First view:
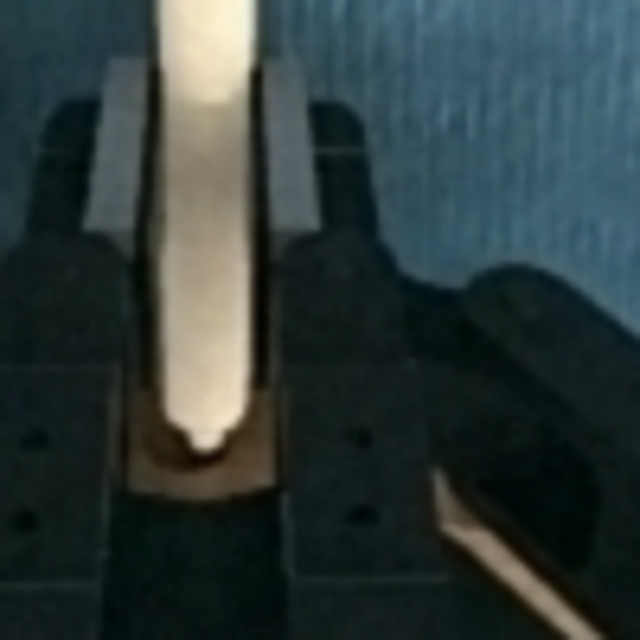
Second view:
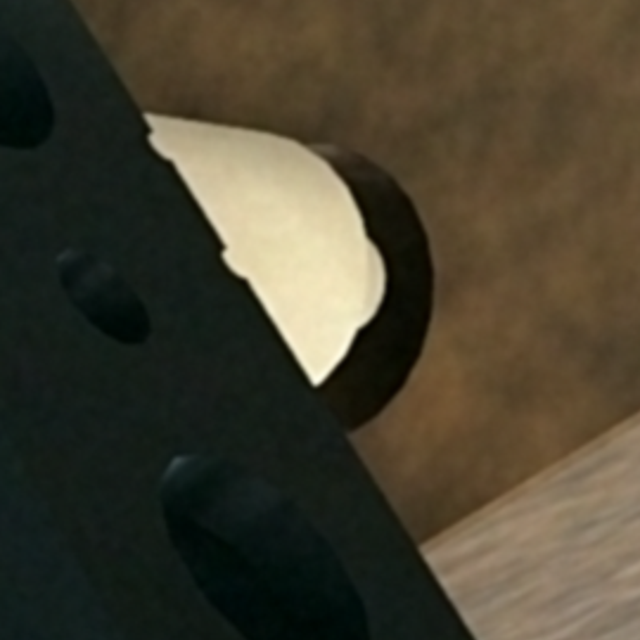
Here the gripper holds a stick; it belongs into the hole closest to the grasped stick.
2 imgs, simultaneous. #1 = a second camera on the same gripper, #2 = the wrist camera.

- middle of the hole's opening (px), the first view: (186, 441)
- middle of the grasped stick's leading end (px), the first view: (205, 441)
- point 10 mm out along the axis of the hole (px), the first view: (188, 385)
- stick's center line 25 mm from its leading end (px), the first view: (205, 300)
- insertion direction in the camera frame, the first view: [-0.09, 0.86, 0.50]
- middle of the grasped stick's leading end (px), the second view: (347, 281)
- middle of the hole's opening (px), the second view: (305, 294)
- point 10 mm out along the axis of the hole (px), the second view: (163, 267)
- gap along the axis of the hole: 1.4 mm
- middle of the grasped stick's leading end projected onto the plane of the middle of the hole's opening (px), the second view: (365, 285)
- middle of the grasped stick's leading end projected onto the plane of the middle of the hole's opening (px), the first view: (205, 448)
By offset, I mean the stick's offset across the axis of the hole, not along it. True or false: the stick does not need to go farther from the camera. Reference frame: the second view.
False
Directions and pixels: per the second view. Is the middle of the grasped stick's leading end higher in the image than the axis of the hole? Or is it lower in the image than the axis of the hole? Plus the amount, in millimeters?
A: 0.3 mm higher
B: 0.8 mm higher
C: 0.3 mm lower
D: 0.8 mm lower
B
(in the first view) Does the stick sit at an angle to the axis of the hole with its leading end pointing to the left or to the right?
right
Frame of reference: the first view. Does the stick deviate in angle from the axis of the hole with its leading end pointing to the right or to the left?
right
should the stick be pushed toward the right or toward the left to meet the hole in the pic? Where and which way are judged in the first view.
toward the left
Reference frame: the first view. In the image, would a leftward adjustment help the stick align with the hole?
Yes
